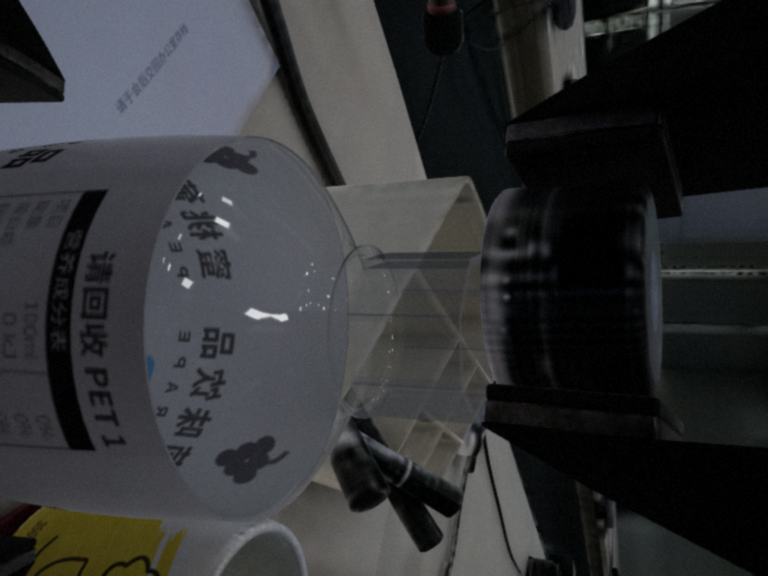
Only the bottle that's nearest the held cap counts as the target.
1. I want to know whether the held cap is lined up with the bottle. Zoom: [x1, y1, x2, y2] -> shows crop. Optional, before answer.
[320, 80, 740, 500]
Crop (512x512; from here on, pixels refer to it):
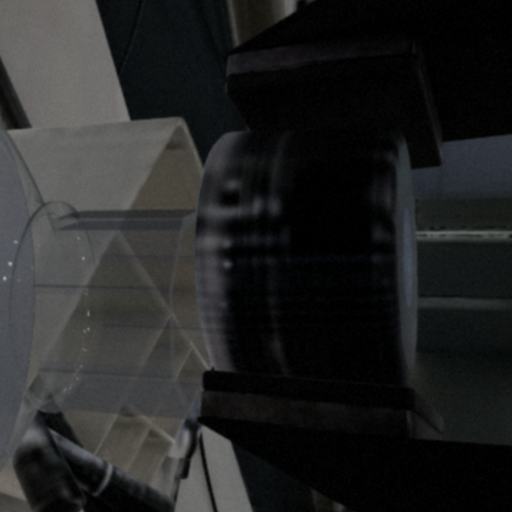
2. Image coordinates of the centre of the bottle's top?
x=195, y=311
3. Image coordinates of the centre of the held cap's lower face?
x=234, y=261
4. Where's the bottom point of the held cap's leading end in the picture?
x=235, y=389
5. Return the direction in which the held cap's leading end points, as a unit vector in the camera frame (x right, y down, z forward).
[-0.90, 0.02, 0.45]
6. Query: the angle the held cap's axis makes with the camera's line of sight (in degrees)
74
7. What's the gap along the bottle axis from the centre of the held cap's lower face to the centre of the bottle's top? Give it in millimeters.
4.4 mm
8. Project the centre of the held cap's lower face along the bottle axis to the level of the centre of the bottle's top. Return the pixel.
x=199, y=260
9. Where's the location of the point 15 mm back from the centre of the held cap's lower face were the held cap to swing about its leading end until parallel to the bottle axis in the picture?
x=361, y=262
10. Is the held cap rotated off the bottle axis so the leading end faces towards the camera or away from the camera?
Away
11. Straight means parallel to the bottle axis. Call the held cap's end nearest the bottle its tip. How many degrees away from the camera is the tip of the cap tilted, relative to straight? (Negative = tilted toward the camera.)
6°
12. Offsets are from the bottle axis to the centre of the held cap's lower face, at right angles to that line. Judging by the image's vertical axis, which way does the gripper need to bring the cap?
Down
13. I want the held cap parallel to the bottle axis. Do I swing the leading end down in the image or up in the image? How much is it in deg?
1° up
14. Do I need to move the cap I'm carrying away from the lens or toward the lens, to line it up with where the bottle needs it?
I need to move it toward the lens.
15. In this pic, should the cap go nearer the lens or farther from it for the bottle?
Nearer
